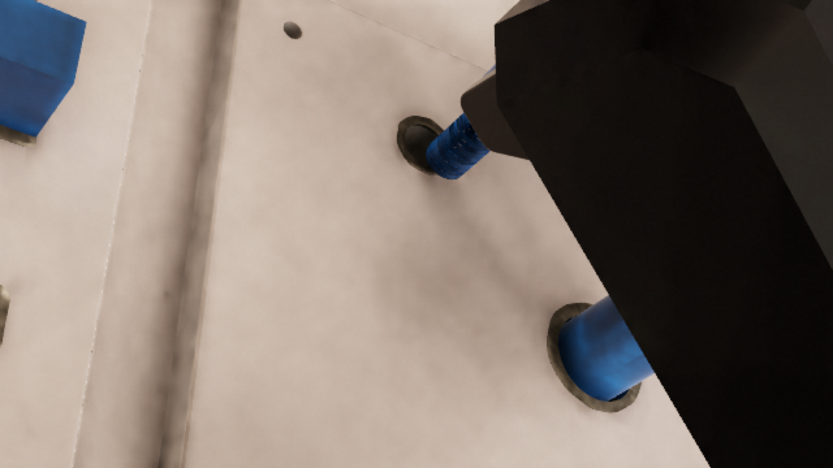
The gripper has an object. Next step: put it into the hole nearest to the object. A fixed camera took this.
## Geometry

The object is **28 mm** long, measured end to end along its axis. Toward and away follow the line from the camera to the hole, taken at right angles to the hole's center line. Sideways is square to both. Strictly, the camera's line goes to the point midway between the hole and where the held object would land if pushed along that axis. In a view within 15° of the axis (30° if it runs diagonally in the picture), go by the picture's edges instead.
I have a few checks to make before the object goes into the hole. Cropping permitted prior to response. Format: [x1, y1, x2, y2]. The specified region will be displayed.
[360, 90, 500, 230]
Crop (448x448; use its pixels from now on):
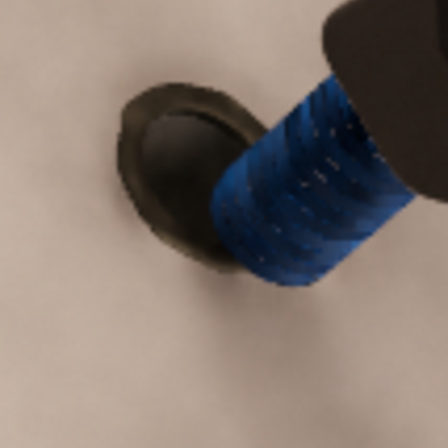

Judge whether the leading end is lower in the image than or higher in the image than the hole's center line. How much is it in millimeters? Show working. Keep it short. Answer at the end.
Leading end at (271, 226), hole at (208, 176)
Gap along the axis ≈ 2.3 mm
Pushed straight in, it lands at (249, 245)
Its miss has a component of 78.2 px down in the image
Scale that way ≈ 17.62 px/mm
Offset = 78.2 / 17.62 = 4.4 mm
So: 4.4 mm lower
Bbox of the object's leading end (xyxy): [209, 163, 332, 289]
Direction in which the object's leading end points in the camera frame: [-0.53, 0.46, 0.71]
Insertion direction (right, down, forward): [-0.54, 0.45, 0.71]
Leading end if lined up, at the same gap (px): (230, 157)
